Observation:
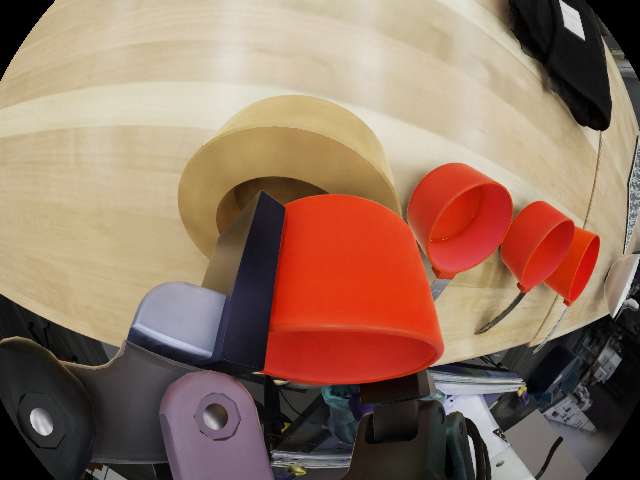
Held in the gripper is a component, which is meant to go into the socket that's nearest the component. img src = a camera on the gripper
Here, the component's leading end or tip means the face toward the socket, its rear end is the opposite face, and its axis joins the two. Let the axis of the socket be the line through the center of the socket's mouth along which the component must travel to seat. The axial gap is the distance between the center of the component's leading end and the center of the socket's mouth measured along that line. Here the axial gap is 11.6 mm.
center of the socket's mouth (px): [283, 236]
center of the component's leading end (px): [334, 254]
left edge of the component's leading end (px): [256, 244]
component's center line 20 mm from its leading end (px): [332, 312]
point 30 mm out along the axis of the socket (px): [266, 309]
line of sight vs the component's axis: 51°
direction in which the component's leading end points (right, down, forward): [0.05, -0.74, 0.67]
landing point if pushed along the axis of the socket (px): [335, 228]
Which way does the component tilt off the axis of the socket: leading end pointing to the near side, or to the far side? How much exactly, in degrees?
0°
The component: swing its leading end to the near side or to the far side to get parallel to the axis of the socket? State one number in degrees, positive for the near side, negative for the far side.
0
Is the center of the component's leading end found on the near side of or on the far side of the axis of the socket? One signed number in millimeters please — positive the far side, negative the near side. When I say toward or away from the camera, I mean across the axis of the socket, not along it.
-8
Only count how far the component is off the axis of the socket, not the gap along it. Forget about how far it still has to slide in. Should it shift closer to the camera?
No
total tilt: 2°
